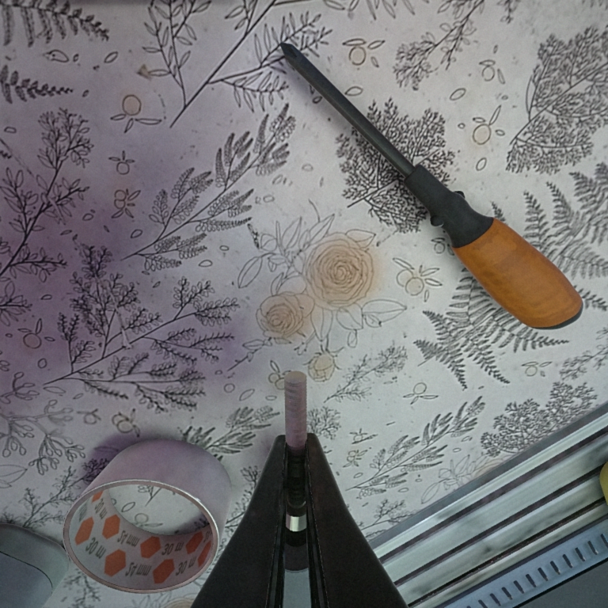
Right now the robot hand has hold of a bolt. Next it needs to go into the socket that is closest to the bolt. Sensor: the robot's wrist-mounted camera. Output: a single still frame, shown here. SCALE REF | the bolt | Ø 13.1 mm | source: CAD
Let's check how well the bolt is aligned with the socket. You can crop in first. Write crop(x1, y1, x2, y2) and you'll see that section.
crop(160, 348, 420, 608)
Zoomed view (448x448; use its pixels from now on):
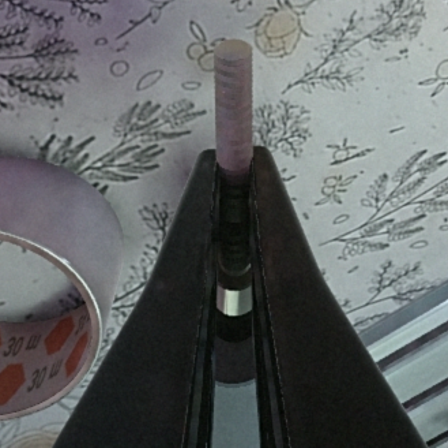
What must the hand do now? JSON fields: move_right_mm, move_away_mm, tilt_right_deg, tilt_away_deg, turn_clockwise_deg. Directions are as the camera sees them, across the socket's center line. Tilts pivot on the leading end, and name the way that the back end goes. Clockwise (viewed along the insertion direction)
{"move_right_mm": -0.4, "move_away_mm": 5.5, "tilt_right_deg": -2, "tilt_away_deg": 0, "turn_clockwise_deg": 0}
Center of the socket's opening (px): (235, 303)
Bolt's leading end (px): (236, 284)
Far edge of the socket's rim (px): (233, 269)
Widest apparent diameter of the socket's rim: 73 px
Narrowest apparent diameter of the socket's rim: 59 px
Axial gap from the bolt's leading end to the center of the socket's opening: 15 mm
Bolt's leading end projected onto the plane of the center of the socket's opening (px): (238, 329)
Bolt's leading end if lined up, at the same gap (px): (233, 259)
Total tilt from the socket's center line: 2°
